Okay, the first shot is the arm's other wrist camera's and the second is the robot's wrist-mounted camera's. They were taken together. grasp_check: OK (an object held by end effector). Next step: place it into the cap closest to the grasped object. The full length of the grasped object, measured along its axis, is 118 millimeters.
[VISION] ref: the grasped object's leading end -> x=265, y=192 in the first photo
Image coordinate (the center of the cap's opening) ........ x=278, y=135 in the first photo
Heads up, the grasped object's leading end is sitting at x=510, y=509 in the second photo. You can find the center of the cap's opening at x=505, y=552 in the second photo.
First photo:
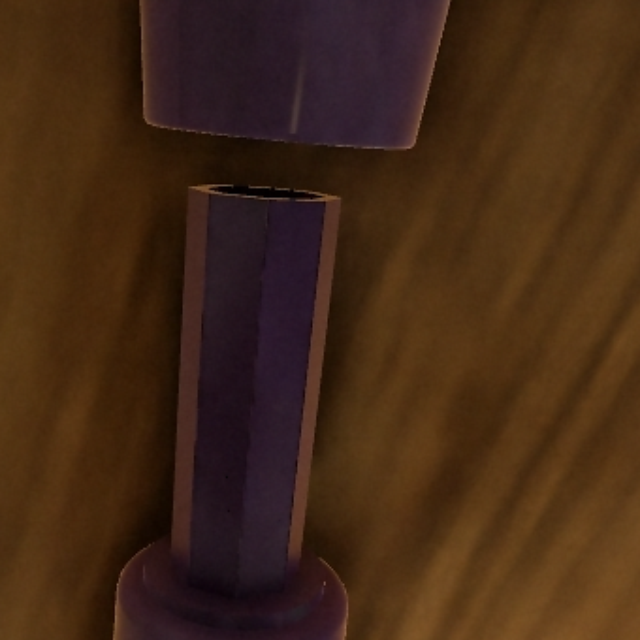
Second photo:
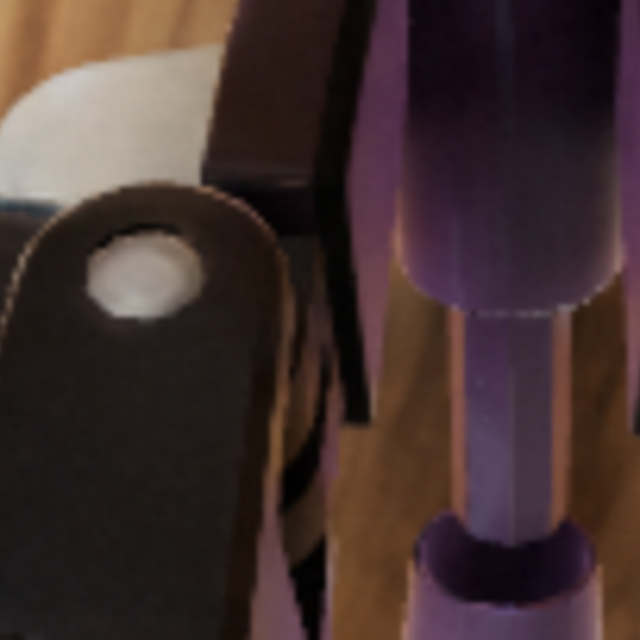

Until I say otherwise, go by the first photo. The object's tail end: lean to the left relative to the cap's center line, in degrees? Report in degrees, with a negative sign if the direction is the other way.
-1.1
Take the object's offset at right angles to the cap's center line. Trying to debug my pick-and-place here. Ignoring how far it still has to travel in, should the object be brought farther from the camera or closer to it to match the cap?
Closer
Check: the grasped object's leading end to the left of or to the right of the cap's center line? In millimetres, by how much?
Left, 0.4 mm
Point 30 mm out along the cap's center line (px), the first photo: x=230, y=597
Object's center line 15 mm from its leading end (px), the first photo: x=245, y=430
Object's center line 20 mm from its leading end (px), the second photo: x=510, y=324
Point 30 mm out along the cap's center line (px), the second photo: x=512, y=265
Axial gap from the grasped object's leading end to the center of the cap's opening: 3.2 mm
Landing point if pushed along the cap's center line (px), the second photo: x=509, y=536
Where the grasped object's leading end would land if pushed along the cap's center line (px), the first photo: x=271, y=133
